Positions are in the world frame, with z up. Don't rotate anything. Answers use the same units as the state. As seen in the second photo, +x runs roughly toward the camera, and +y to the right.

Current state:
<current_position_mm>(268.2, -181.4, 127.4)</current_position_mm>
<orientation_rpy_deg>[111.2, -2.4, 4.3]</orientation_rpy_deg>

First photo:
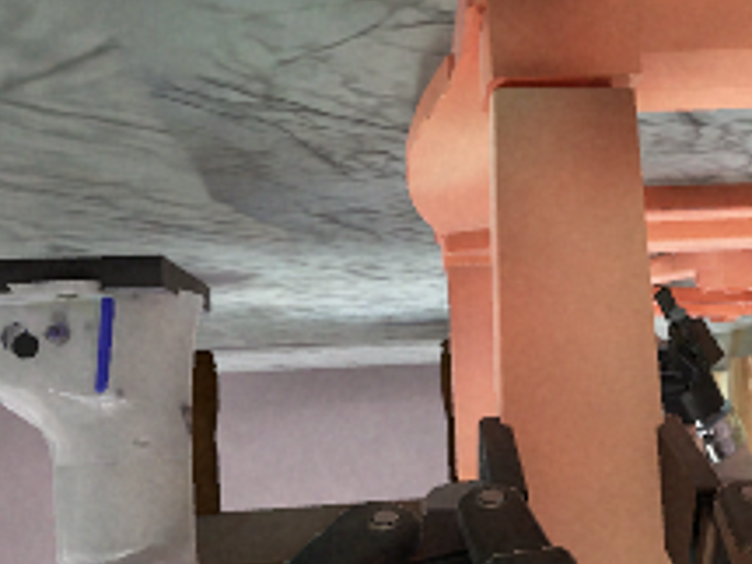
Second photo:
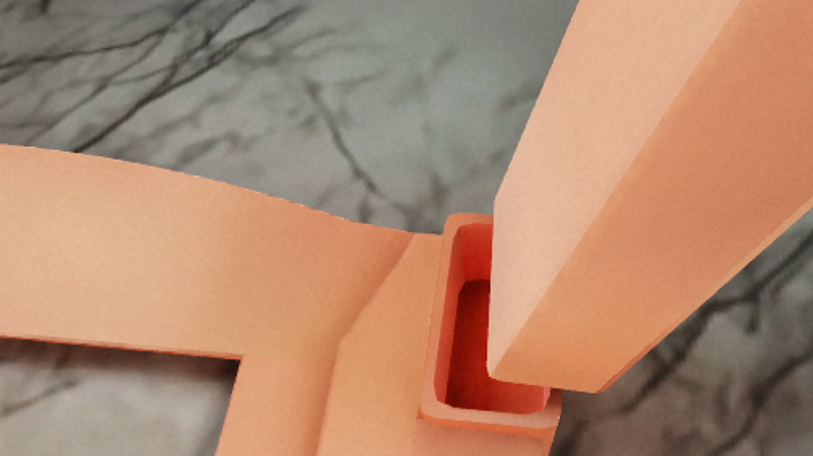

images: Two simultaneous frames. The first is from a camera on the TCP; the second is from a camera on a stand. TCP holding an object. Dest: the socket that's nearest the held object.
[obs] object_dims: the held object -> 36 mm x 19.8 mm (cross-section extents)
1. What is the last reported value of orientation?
[111.2, -2.4, 4.3]

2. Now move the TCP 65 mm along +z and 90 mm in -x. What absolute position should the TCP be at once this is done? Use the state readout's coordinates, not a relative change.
(178.2, -181.4, 192.4)

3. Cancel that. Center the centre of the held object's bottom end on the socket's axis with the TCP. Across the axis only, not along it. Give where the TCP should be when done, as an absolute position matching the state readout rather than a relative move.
(270.6, -189.4, 127.4)
